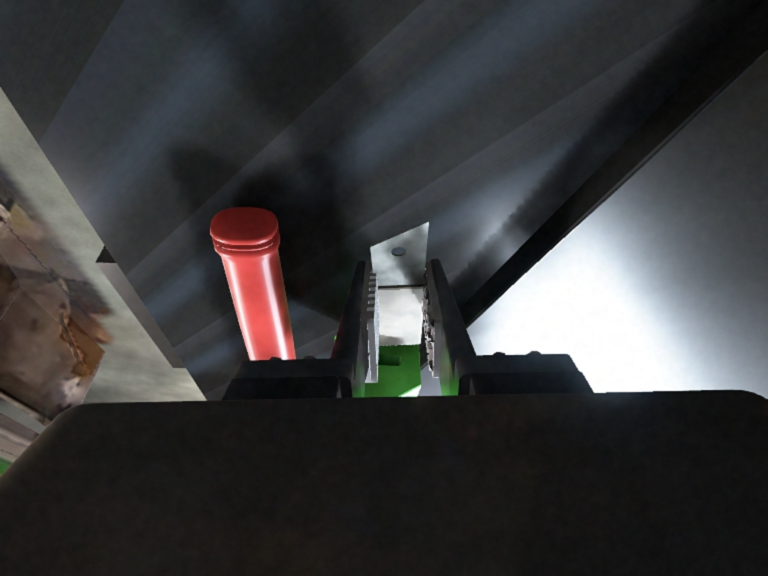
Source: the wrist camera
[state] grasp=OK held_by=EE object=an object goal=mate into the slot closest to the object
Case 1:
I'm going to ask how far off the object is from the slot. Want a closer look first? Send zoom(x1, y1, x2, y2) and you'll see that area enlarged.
zoom(290, 220, 450, 380)
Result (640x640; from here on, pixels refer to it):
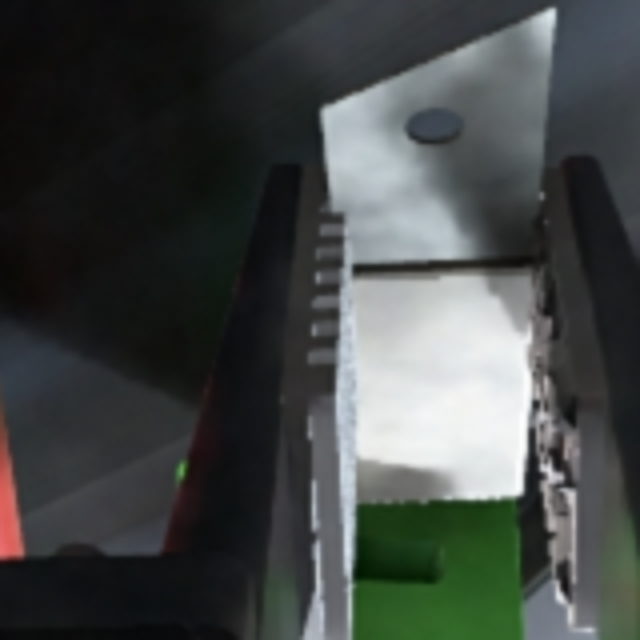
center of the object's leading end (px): (434, 495)
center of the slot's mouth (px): (348, 558)
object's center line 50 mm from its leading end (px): (445, 264)
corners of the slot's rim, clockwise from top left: (252, 532), (444, 540), (445, 584), (250, 576)
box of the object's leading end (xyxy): [354, 485, 514, 508]
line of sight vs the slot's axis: 27.5 deg
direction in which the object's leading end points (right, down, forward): [0.01, 0.53, 0.85]
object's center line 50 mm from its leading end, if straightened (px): (500, 231)
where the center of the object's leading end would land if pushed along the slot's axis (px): (425, 529)
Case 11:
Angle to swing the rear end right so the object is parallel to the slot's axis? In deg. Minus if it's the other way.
5.0
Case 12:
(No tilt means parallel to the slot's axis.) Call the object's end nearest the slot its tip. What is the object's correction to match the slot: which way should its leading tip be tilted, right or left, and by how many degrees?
Left, 5.0 degrees
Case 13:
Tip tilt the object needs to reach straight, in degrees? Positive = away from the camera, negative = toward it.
-5.6°
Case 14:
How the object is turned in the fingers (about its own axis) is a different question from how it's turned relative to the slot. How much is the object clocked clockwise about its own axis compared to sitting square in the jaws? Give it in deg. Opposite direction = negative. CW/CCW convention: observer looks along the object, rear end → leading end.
-1.1
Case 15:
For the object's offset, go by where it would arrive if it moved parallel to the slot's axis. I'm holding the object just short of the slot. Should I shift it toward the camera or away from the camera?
I should shift it toward the camera.
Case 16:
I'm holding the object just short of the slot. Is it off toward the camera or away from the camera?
It's off away from the camera.
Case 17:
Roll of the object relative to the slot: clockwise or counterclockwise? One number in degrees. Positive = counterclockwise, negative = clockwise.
1.6
